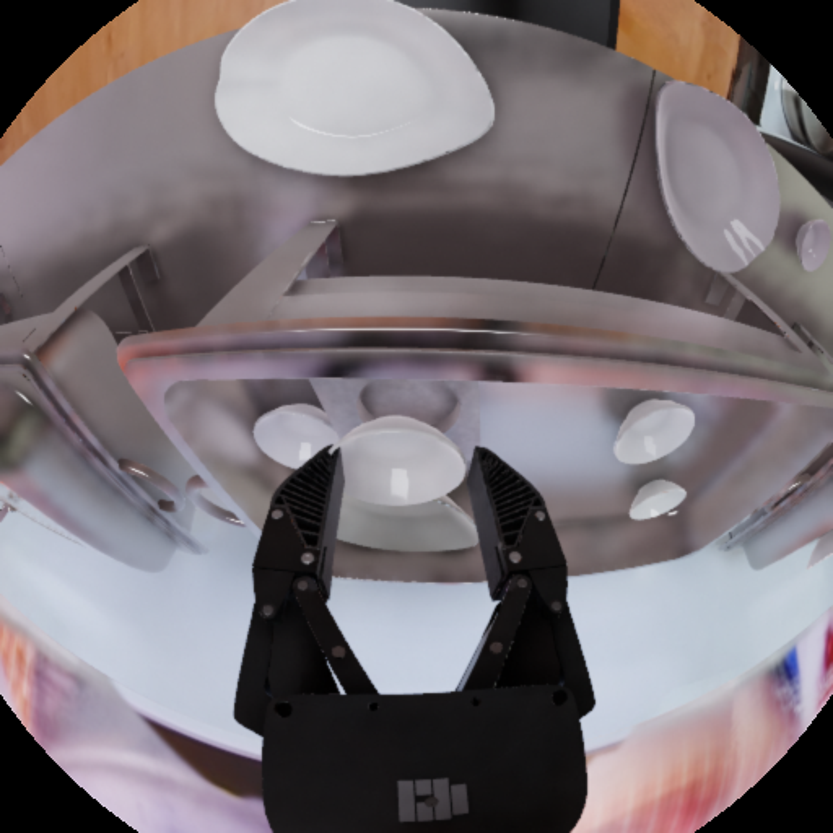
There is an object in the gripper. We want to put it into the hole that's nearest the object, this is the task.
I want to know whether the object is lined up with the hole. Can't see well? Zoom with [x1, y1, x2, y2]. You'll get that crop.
[290, 350, 490, 550]
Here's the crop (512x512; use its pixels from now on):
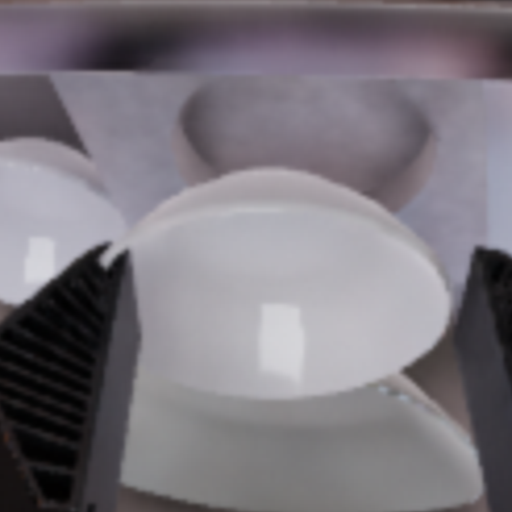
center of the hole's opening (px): (302, 155)
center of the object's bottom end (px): (271, 222)
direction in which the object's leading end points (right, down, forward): [-0.03, -0.76, 0.65]
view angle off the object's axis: 53°
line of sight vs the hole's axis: 48°
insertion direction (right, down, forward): [0.03, -0.76, 0.65]
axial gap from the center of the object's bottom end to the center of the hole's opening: 14.3 mm
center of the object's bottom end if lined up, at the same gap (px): (299, 207)
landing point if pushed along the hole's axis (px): (276, 171)
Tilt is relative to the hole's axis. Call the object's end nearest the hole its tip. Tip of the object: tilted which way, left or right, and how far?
3° to the left
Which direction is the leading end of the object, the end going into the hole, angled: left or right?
left
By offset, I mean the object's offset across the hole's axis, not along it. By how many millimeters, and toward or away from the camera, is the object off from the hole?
5.8 mm away from the camera.
